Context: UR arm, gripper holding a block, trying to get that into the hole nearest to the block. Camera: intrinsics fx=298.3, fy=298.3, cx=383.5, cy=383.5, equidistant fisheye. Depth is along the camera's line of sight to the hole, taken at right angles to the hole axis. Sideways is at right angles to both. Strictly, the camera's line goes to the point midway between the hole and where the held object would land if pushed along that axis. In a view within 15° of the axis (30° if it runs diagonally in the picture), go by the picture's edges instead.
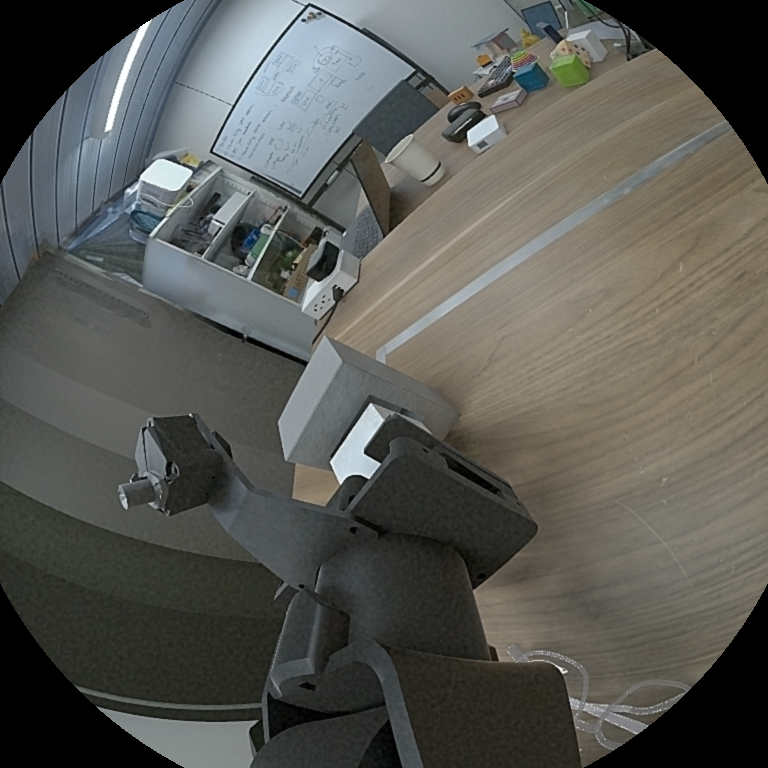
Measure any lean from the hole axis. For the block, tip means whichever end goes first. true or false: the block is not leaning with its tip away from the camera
true

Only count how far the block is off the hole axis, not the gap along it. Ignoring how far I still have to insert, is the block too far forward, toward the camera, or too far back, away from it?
It's too far forward.

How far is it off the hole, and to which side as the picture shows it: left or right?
2.9 mm to the left

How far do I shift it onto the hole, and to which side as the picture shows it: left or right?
2.9 mm to the right

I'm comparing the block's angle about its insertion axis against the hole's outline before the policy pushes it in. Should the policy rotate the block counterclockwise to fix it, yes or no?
Yes.
